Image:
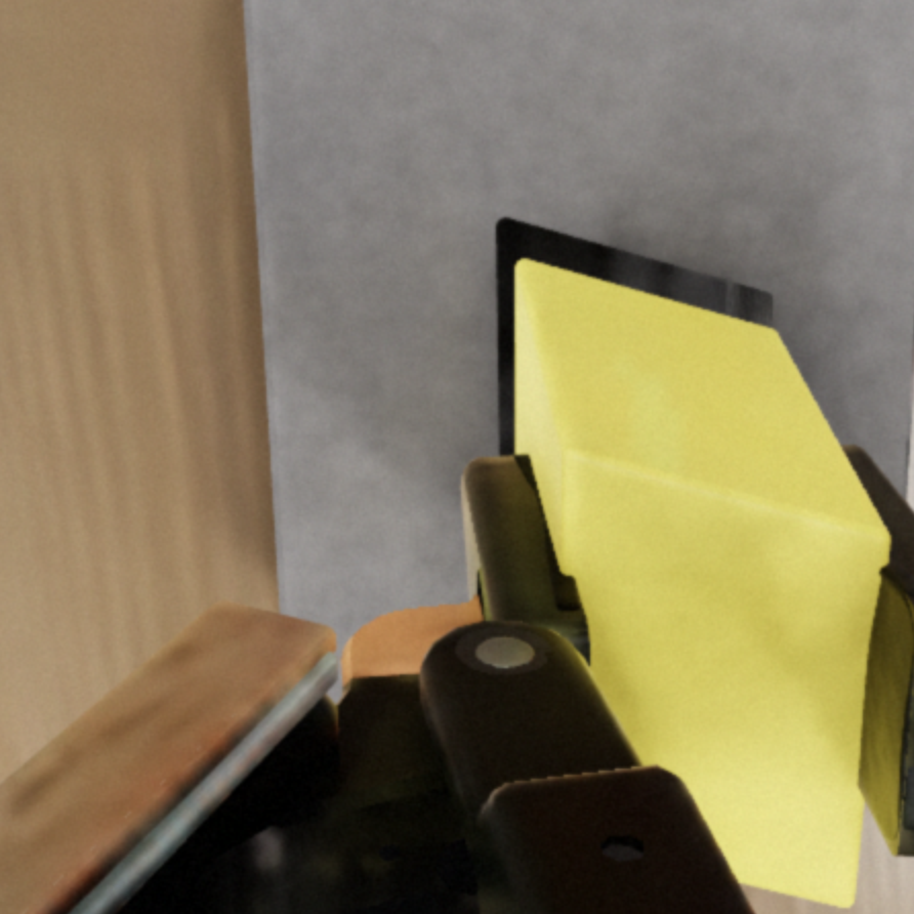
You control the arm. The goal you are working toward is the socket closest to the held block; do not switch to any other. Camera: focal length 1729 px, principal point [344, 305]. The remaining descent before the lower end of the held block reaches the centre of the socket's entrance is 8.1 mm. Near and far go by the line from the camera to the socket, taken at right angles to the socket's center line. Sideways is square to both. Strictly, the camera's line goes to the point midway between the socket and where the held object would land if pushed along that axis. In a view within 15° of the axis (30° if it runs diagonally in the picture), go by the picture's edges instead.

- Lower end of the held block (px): [641, 462]
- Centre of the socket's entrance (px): [633, 435]
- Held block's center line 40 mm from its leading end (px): [718, 693]
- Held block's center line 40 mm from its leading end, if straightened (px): [714, 654]
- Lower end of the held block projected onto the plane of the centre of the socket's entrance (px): [630, 432]
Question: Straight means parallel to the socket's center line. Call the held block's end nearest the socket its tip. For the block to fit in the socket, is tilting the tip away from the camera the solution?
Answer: Yes
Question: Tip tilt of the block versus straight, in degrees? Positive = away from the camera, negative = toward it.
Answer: -5°
